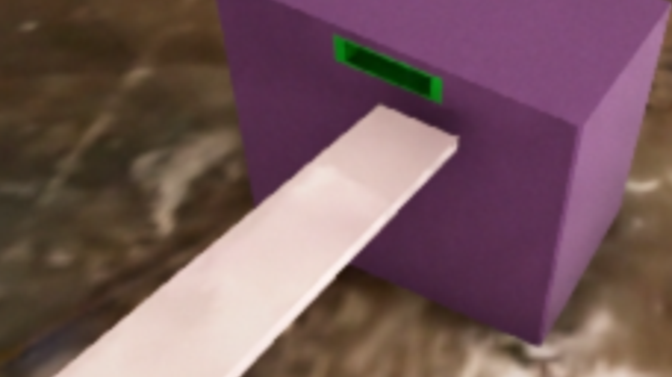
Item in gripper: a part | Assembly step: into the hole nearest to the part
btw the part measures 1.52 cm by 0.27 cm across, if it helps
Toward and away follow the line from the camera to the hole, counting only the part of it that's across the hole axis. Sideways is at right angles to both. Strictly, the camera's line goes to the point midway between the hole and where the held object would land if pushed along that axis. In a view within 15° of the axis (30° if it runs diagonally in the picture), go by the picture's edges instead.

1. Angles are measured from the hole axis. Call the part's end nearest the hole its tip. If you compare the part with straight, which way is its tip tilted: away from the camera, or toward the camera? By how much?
Away from the camera, 2 degrees

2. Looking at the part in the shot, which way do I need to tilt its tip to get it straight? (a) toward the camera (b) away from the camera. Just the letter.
a

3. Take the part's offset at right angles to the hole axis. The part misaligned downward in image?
Yes

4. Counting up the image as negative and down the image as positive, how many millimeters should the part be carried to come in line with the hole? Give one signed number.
-10.8 mm
